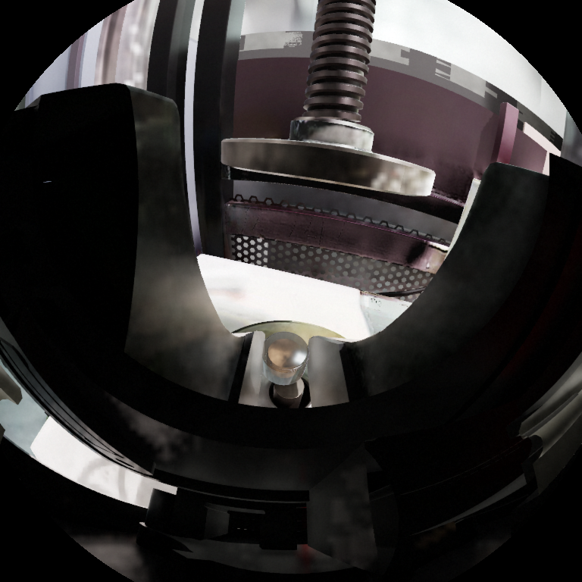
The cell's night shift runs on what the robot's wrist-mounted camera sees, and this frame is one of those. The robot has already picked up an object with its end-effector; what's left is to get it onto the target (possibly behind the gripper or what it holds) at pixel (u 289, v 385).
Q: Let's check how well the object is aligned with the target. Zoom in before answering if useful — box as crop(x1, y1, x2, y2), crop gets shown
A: crop(230, 320, 330, 420)
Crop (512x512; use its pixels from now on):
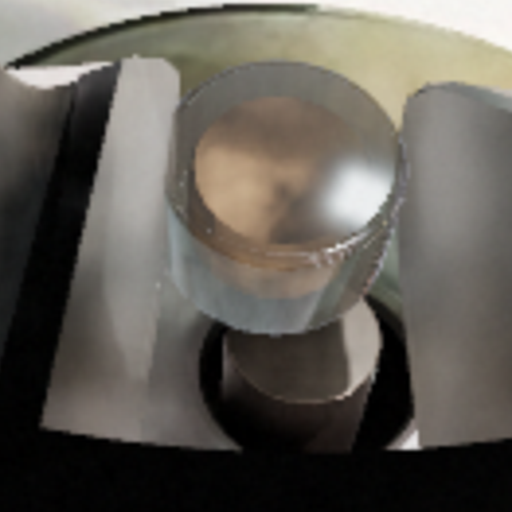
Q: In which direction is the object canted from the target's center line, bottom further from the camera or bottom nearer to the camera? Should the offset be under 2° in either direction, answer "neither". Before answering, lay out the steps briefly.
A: If it were straight, the object would be seen about 33° from end-on
It's seen about 28° from end-on
Its rear end leans 33 - 28 = 5° nearer to the camera, so its bottom points further from the camera
Answer: Further
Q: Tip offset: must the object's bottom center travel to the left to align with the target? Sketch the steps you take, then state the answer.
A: Bottom at (272, 234), target at (304, 334)
Gap along the axis ≈ 15.2 mm
Pushed straight on, it lands at (264, 302)
Its miss has a component of 43.3 px to the left
Scale that way ≈ 8.51 px/mm
Offset = 43.3 / 8.51 = 5.1 mm
Answer: No
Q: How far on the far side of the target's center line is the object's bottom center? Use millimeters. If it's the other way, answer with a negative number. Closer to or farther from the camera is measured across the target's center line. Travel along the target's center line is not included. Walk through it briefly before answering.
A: Bottom at (272, 234), target at (304, 334)
Gap along the axis ≈ 15.2 mm
Pushed straight on, it lands at (264, 302)
Its miss has a component of 26.8 px further from the camera
Scale that way ≈ 7.18 px/mm
Offset = 26.8 / 7.18 = 3.7 mm
Answer: 3.7
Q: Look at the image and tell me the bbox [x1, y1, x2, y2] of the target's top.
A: [224, 269, 383, 402]
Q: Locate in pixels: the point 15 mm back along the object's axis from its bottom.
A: (282, 164)
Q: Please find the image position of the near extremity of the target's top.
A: (294, 403)
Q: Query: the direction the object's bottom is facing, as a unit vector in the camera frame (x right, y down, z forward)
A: [-0.09, 0.73, 0.68]
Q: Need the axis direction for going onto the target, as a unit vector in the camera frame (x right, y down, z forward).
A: [-0.09, 0.78, 0.61]
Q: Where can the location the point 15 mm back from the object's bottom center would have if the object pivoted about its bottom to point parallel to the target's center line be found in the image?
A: (281, 153)
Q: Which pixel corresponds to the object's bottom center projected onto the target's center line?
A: (315, 269)
